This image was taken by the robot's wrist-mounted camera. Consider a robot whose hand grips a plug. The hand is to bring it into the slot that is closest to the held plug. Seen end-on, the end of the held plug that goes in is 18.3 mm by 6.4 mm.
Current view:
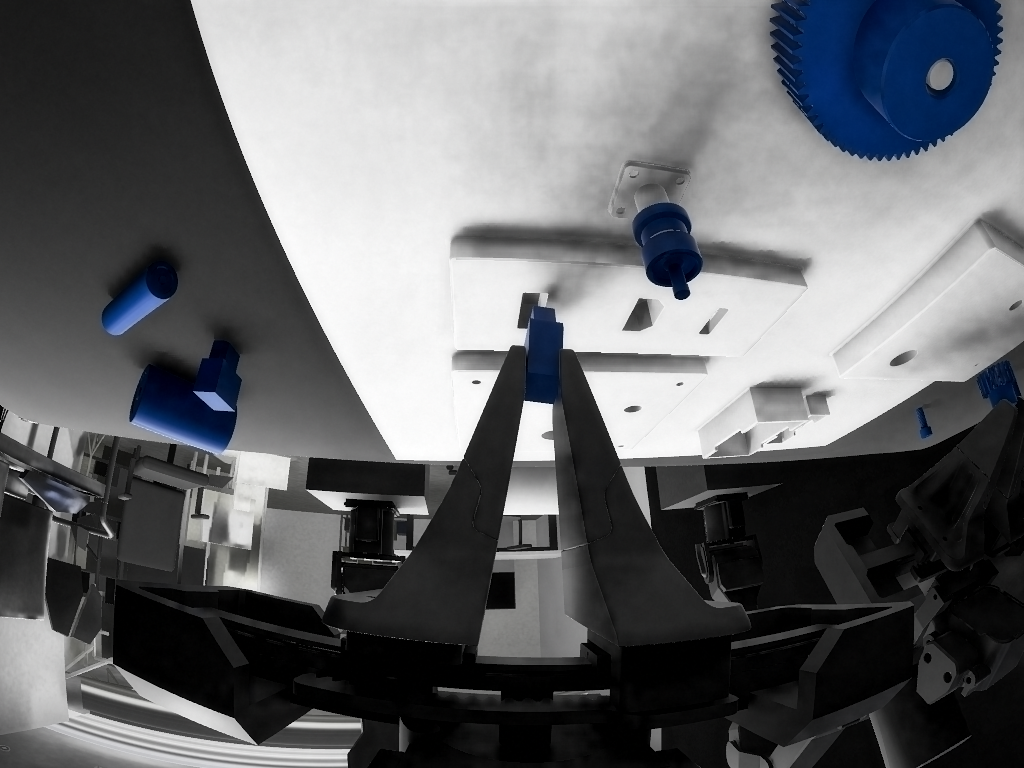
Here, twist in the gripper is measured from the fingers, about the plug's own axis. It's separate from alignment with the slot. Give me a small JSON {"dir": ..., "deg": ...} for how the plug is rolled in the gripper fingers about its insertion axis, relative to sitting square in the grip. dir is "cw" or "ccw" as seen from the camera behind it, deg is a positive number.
{"dir": "cw", "deg": 6}
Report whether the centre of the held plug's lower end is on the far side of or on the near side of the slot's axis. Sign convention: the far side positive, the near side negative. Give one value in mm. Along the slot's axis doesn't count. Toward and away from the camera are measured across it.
+0.2
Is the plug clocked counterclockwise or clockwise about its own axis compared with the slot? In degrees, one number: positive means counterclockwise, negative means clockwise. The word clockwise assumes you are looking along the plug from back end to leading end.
-4
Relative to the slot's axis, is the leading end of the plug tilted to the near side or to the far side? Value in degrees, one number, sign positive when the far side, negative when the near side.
+25
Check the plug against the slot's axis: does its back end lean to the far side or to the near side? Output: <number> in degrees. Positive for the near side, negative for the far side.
+25
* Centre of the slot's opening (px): (531, 312)
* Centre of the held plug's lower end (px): (538, 332)
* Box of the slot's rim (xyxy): [516, 292, 548, 329]
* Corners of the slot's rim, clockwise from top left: (523, 292), (548, 293), (539, 329), (516, 328)
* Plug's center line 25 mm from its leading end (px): (540, 386)
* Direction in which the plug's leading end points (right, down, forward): [0.02, -0.64, 0.77]
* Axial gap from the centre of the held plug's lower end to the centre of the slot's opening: 7.7 mm
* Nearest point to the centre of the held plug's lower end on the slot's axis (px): (533, 332)
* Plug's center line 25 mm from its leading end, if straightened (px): (543, 409)
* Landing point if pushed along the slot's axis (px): (536, 311)
